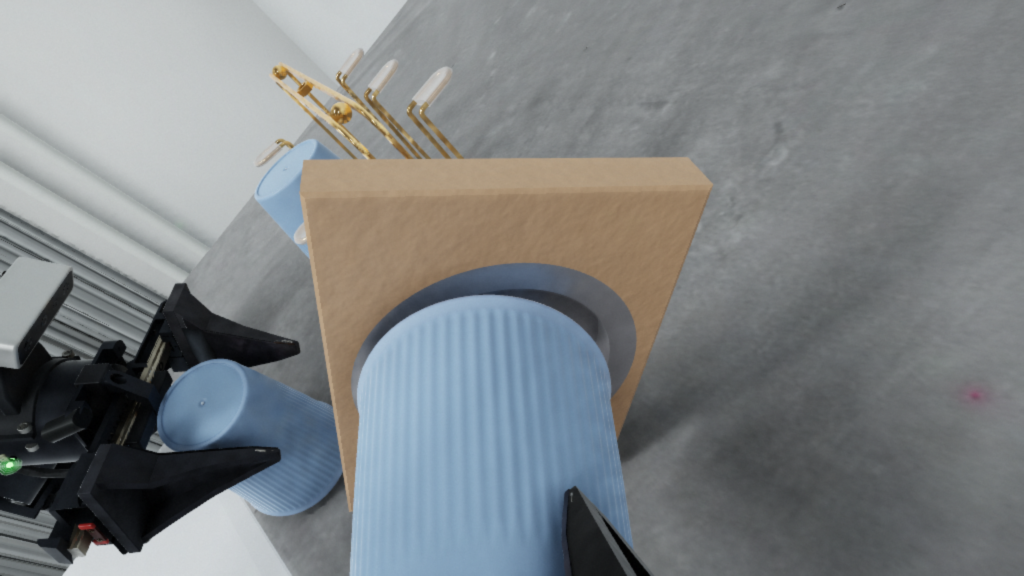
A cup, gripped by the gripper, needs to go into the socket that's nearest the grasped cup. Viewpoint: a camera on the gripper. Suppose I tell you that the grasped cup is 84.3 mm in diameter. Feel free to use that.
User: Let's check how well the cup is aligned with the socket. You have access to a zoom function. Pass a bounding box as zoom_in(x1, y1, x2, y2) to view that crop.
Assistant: zoom_in(220, 36, 760, 576)
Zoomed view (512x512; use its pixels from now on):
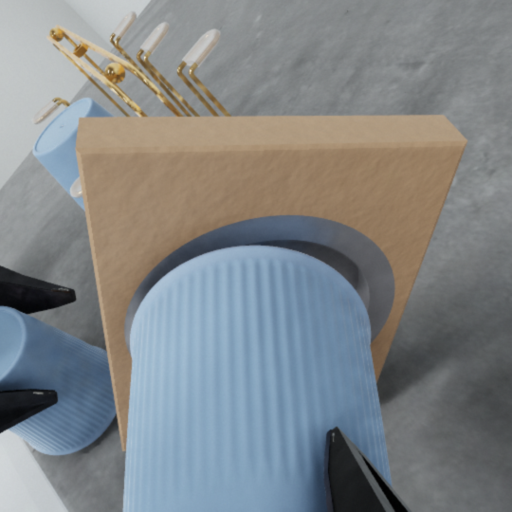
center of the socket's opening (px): (265,322)
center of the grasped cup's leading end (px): (252,345)
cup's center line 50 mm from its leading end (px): (258,469)
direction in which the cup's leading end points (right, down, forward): [-0.07, -0.51, 0.86]
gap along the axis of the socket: 19.9 mm
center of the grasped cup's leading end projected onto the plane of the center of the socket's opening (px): (242,304)

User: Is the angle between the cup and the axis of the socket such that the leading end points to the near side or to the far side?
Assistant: far side

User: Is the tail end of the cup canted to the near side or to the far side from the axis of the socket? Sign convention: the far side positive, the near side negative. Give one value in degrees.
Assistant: -11

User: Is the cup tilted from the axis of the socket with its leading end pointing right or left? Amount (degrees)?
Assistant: right, 6°

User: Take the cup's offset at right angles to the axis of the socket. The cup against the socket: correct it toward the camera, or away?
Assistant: away

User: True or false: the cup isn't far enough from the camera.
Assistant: True

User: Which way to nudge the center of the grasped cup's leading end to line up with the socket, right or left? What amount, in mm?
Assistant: right, 6.9 mm
